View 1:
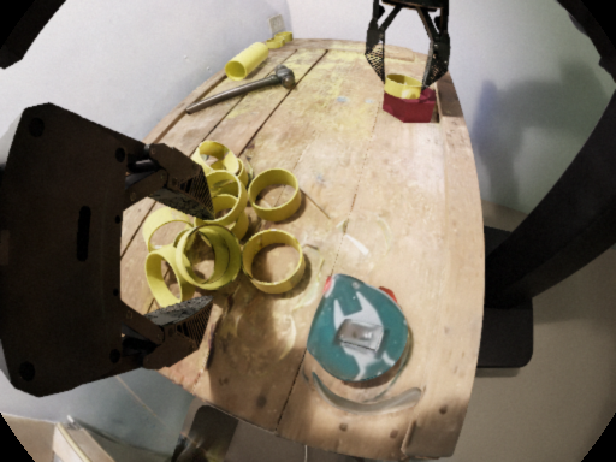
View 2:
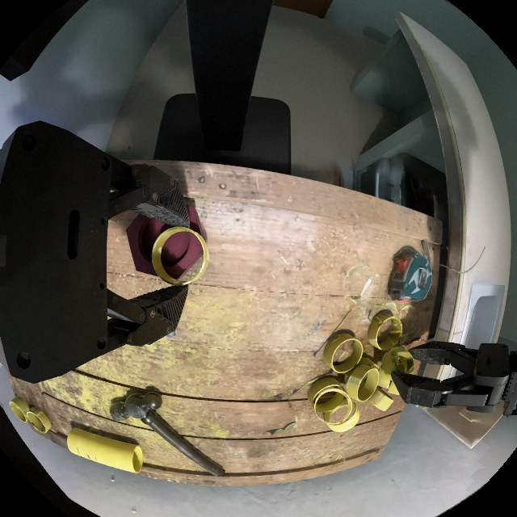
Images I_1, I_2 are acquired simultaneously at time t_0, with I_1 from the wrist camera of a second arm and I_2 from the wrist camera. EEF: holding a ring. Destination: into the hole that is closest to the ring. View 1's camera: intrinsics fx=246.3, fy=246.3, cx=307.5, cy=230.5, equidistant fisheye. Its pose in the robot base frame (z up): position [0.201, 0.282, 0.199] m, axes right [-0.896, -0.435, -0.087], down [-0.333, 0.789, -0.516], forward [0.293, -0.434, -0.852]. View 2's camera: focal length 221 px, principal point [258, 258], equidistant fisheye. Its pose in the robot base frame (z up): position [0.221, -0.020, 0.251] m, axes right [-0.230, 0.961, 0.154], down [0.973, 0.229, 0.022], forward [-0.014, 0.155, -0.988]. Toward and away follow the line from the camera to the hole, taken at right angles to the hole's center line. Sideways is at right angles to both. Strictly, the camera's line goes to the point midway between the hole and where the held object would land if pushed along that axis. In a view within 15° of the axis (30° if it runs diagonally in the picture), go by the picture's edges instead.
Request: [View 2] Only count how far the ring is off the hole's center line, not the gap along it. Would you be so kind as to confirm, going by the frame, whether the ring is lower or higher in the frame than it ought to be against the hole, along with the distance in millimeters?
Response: Lower, 17.3 mm

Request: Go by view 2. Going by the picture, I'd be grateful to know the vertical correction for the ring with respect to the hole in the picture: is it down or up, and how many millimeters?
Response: Up, 17.3 mm

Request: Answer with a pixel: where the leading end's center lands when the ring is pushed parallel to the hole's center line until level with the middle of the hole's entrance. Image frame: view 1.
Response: [401, 94]

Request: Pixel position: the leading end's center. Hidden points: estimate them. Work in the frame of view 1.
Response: [401, 92]

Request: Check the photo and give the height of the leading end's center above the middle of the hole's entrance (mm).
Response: 4.5

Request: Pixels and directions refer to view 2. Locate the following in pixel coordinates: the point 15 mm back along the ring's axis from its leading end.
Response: [179, 256]

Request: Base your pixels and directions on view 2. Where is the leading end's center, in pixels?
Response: [183, 256]

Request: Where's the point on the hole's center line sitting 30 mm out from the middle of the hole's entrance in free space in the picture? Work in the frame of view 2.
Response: [154, 236]

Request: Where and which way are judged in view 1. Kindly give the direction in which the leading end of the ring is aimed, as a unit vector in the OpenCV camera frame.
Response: [0.05, 0.57, 0.82]

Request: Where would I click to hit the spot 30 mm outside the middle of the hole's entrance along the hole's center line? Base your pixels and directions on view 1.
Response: [414, 73]

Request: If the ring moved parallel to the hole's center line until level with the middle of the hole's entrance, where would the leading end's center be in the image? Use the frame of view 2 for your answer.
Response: [184, 256]

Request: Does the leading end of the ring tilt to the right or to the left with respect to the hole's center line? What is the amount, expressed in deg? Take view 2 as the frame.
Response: 4 degrees right

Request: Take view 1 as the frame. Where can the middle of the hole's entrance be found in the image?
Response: [411, 90]

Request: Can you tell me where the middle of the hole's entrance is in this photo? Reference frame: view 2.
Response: [163, 238]

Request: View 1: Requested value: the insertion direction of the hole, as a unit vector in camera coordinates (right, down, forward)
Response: [0.09, 0.52, 0.85]

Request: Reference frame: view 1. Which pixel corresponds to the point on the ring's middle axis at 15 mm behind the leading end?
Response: [403, 83]

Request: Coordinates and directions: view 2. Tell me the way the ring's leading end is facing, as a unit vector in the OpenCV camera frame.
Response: [-0.08, 0.00, 1.00]
